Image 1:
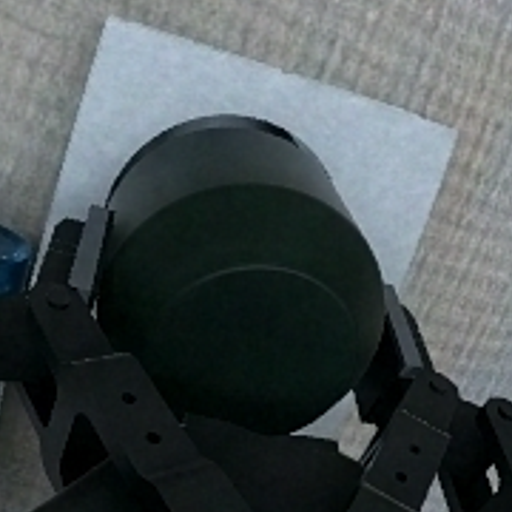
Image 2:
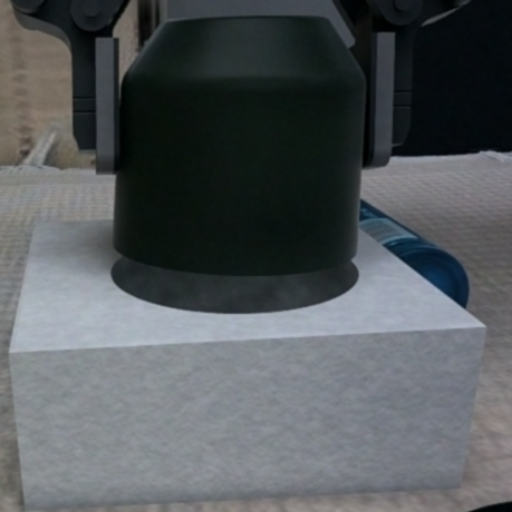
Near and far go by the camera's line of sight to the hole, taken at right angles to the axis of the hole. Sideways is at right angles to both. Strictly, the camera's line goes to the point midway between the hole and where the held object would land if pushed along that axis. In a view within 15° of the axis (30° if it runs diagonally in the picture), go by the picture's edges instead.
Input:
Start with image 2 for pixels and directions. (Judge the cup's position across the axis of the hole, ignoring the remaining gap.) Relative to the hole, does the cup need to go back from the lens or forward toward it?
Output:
Forward toward the lens, 1 mm.
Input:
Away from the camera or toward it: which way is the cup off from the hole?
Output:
away
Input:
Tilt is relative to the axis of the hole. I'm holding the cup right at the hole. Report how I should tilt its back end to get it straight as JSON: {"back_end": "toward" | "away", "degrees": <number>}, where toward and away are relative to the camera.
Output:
{"back_end": "toward", "degrees": 3}
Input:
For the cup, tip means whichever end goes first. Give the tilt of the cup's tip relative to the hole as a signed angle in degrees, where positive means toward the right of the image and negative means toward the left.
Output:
-2°
